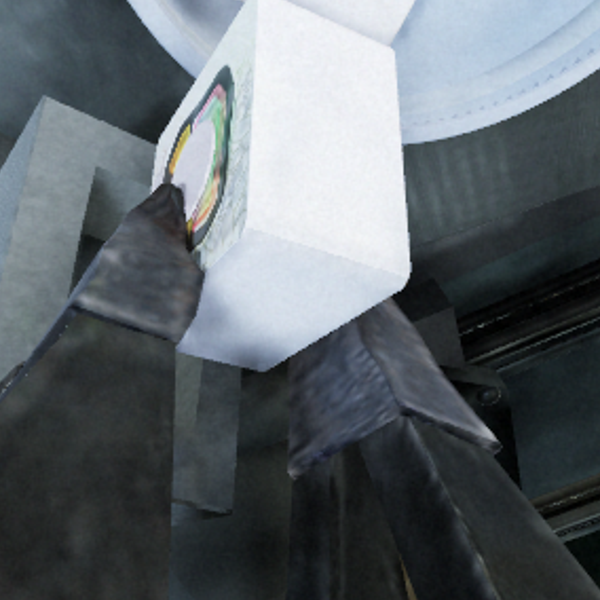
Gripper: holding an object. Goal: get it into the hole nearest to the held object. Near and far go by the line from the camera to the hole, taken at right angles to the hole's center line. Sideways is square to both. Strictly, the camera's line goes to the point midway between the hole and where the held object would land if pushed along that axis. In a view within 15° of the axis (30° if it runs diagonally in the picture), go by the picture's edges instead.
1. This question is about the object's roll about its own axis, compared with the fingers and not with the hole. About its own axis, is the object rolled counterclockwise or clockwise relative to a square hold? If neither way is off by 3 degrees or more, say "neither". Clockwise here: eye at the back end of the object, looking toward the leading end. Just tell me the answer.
counterclockwise
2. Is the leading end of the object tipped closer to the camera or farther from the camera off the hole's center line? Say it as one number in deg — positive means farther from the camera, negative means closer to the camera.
4
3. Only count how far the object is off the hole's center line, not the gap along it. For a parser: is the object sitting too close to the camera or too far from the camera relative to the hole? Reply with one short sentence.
It is too far from the camera.
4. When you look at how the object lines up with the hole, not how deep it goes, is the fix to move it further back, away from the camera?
No
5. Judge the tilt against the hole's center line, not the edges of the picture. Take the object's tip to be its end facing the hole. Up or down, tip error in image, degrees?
Down 5°
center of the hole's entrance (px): (143, 292)
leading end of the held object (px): (206, 253)
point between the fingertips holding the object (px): (252, 231)
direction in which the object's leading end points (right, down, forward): [-0.41, 0.38, 0.83]
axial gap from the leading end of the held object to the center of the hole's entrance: 6.1 mm
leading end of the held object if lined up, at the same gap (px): (160, 279)
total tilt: 7 degrees
